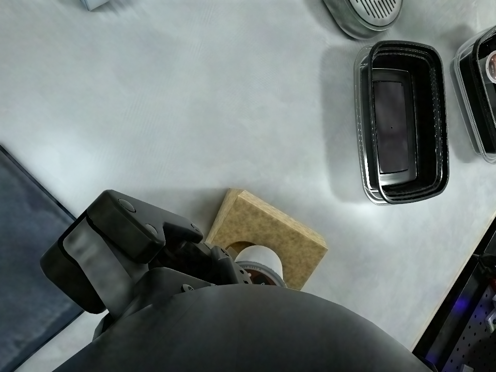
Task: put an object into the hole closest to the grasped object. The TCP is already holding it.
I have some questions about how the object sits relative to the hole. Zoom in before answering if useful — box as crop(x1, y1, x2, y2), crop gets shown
crop(220, 180, 370, 330)
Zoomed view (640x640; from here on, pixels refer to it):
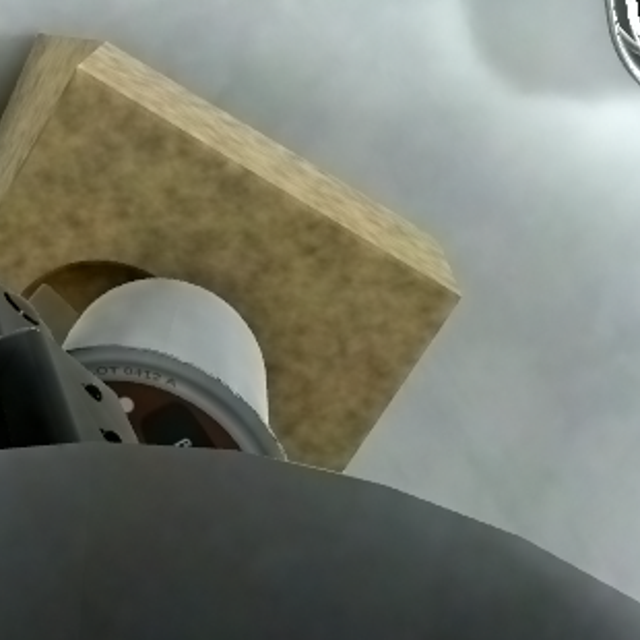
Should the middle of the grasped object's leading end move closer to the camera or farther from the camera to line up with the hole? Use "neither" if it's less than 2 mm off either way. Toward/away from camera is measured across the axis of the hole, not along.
Farther
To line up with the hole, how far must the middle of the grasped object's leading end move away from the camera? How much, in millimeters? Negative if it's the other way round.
+12
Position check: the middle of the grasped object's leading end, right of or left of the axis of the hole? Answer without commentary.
Right
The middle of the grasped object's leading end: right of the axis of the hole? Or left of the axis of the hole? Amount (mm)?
12 mm right
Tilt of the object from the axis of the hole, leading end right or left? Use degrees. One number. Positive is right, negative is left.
+1
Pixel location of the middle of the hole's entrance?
[103, 365]
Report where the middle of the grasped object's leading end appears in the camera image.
[164, 372]
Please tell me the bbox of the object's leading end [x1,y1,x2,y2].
[66, 275, 265, 467]
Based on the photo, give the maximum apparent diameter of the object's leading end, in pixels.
204
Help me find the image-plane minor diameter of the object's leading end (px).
186
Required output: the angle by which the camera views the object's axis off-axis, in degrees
27
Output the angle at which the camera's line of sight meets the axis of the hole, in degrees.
27
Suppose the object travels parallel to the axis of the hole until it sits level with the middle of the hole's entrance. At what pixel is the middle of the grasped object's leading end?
[175, 330]
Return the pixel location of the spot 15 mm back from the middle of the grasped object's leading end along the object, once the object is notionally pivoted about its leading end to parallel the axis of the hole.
[154, 411]
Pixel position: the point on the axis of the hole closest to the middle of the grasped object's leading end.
[85, 410]
